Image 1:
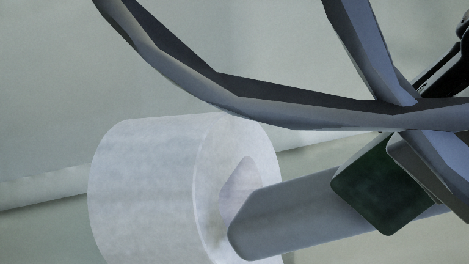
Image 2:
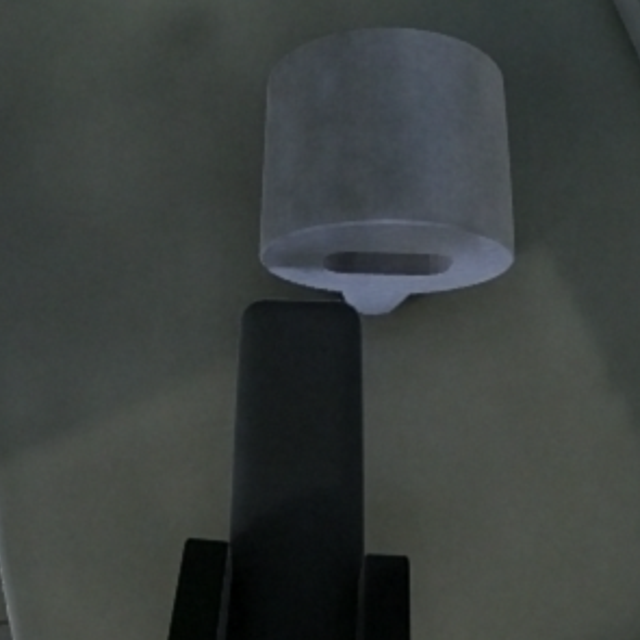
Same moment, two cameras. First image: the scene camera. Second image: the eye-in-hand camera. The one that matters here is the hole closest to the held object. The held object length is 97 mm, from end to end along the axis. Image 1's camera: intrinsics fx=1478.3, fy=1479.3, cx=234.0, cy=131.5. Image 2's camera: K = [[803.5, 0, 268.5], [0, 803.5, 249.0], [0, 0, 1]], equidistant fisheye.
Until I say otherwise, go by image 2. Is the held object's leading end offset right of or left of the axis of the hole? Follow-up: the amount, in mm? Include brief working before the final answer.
Leading end at [301, 306], hole at [387, 264]
Gap along the axis ≈ 9.1 mm
Pushed straight in, it lands at [302, 261]
Its miss has a component of 84.8 px left
Scale that way ≈ 4.95 px/mm
Offset = 84.8 / 4.95 = 17.1 mm
Final answer: Left, 17.1 mm
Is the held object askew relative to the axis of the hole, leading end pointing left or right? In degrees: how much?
Left, 2°
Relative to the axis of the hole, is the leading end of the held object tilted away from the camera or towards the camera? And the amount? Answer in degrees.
Away, 12°
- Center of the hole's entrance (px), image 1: [241, 194]
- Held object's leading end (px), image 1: [243, 227]
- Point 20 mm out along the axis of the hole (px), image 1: [297, 192]
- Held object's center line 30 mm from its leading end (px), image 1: [324, 206]
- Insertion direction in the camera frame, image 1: [-0.85, 0.06, 0.53]
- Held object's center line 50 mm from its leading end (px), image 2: [296, 559]
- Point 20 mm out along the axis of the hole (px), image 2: [386, 362]
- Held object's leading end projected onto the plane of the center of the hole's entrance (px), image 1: [217, 228]
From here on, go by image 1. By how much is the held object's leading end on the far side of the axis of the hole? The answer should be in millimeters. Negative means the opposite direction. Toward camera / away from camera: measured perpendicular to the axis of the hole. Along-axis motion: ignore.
-13.9
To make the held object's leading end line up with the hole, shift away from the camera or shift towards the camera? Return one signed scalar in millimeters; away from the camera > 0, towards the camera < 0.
+13.9
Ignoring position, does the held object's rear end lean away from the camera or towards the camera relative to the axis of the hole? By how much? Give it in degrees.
Towards, 6°
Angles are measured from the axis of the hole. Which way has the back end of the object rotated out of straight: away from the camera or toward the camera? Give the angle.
Toward the camera, 6°
